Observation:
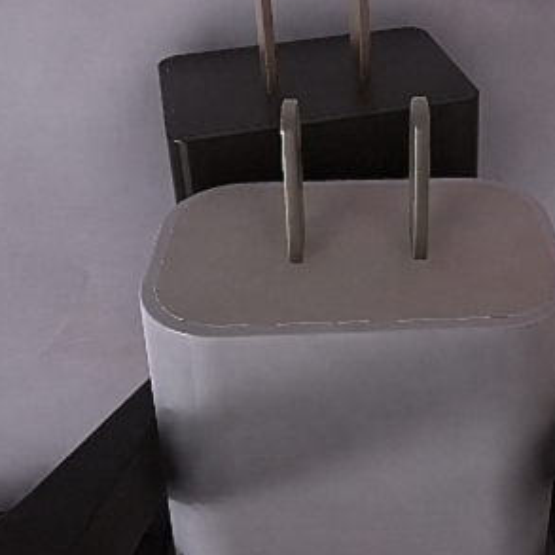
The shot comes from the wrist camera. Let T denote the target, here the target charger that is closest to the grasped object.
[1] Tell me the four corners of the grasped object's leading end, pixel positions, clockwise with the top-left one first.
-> [207, 182], [501, 175], [484, 438], [232, 448]
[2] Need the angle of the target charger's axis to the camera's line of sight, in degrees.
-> 39°
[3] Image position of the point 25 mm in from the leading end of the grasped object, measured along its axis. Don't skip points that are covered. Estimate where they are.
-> [362, 474]
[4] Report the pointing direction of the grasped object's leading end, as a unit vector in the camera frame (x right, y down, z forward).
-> [-0.05, -0.42, 0.91]
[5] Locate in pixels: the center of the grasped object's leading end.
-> [357, 321]
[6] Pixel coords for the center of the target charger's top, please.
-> [342, 288]
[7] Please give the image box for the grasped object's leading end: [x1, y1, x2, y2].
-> [207, 175, 501, 448]
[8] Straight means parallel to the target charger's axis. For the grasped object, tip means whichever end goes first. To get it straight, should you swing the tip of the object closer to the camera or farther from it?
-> closer
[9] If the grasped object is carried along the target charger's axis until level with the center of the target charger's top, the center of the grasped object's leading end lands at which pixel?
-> [344, 286]
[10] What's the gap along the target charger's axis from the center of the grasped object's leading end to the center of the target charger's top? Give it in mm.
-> 8 mm
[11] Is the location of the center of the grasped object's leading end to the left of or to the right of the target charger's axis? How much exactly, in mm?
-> 0 mm
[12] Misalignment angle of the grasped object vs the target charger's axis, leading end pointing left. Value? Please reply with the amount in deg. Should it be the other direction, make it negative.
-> -12
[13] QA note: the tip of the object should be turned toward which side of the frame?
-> Left
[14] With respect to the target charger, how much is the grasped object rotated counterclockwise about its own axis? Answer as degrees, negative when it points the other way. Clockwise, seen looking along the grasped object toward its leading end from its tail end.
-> -1
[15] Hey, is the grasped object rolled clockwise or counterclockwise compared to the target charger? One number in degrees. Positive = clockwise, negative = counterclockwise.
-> 1
